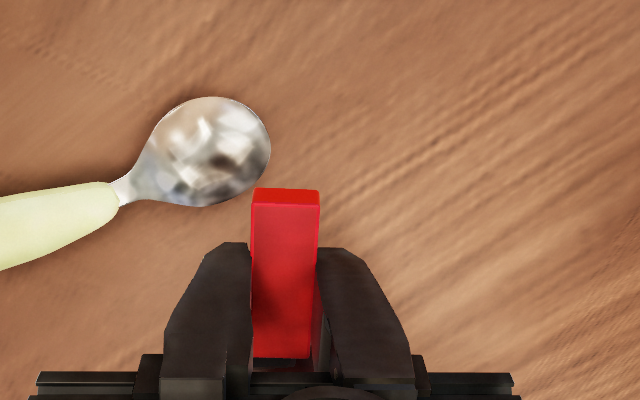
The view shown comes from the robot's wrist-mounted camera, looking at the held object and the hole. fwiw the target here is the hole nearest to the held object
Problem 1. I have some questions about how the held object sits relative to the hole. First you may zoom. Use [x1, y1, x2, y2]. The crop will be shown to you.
[130, 110, 420, 400]
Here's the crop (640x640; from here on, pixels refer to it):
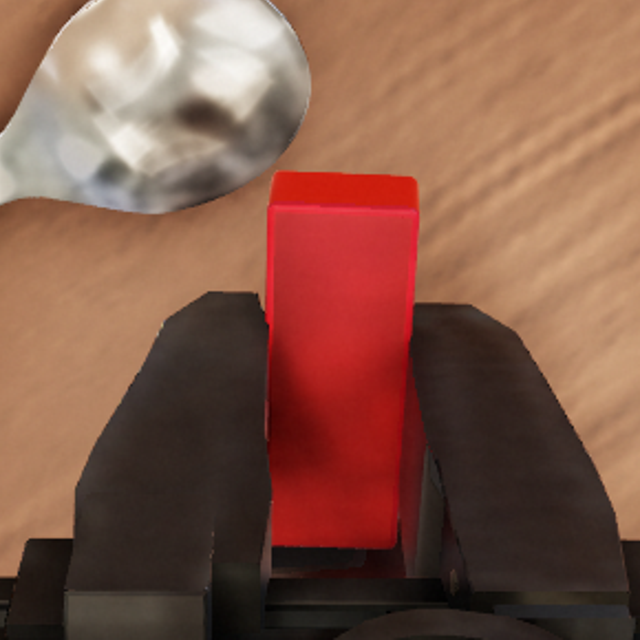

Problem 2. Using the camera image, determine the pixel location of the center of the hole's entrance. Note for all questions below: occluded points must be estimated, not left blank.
[284, 534]

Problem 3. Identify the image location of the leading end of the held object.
[330, 526]

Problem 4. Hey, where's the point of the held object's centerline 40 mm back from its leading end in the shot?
[342, 257]

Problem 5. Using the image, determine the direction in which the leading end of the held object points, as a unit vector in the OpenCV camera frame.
[-0.07, 0.87, 0.49]

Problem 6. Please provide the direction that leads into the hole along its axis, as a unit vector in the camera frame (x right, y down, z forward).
[0.17, 0.81, 0.56]

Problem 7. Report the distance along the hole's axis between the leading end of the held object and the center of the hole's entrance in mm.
3 mm

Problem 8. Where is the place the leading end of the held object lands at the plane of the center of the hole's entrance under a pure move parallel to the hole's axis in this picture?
[334, 540]

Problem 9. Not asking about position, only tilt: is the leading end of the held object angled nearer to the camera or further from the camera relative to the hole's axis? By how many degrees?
nearer, 1°

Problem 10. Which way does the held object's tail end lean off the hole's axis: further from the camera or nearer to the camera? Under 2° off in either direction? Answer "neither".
neither

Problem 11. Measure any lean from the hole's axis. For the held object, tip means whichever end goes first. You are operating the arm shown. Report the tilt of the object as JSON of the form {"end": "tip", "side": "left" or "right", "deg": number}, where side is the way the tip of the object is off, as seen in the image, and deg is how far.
{"end": "tip", "side": "left", "deg": 15}

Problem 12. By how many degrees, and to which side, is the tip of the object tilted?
15° to the left

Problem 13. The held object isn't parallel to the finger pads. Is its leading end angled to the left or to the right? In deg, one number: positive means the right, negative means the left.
0

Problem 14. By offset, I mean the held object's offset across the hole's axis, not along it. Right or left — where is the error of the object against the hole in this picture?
Right

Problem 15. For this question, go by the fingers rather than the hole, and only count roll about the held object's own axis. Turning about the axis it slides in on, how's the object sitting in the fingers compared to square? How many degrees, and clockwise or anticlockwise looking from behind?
2 degrees clockwise

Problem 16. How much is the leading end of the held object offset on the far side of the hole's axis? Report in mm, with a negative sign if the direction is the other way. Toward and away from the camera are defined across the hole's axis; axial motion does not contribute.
-4

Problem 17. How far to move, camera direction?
4 mm away from the camera.

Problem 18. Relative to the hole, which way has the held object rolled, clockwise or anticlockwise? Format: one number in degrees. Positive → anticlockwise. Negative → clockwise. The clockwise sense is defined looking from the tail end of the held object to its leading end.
4

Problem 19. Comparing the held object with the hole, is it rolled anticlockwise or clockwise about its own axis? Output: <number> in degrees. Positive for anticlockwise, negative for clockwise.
4
